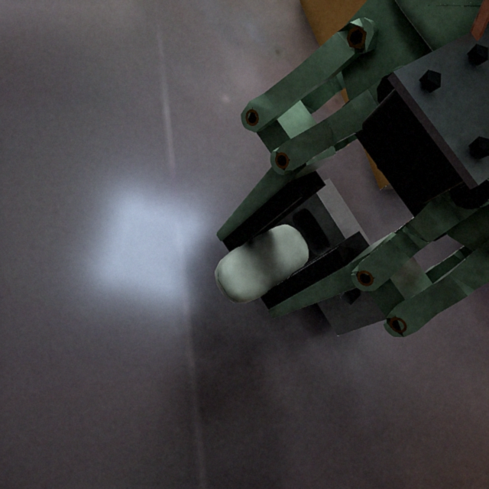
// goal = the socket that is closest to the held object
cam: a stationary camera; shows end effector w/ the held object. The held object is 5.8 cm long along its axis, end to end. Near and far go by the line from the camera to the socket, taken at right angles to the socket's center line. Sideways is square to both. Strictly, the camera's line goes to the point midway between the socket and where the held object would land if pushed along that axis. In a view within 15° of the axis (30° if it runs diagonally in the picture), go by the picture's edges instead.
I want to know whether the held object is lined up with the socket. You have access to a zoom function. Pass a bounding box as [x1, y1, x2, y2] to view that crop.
[220, 150, 380, 310]
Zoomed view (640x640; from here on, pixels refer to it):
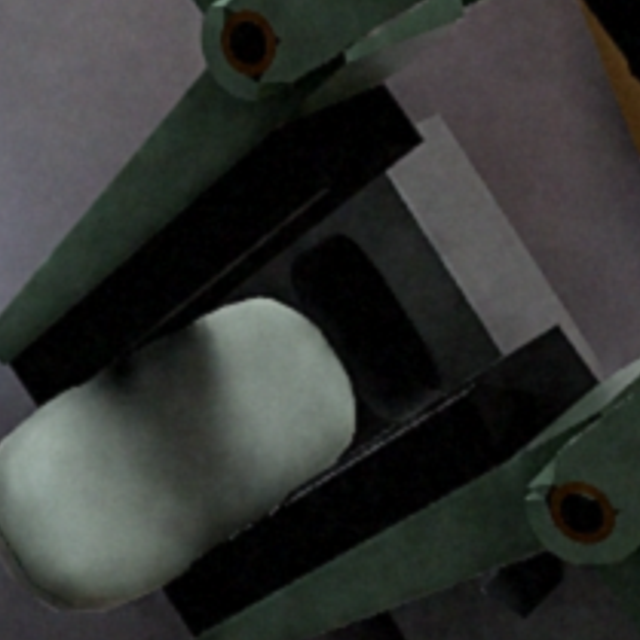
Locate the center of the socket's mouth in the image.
x=364, y=328
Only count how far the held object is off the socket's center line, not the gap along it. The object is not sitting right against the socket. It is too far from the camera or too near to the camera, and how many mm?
Too far from the camera, by 5.2 mm.
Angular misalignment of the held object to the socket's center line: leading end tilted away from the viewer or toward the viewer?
toward
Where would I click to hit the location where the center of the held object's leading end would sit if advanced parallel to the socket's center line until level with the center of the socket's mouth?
x=338, y=348
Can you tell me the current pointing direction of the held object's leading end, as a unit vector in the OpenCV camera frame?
[0.67, -0.37, 0.64]
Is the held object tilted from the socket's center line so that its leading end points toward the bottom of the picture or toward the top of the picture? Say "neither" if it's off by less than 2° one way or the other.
neither
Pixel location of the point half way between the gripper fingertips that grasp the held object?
x=161, y=460
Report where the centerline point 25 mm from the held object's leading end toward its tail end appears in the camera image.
x=205, y=431
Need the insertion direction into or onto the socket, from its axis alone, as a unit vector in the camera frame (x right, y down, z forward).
[0.61, -0.33, 0.72]
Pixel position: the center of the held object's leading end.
x=325, y=356
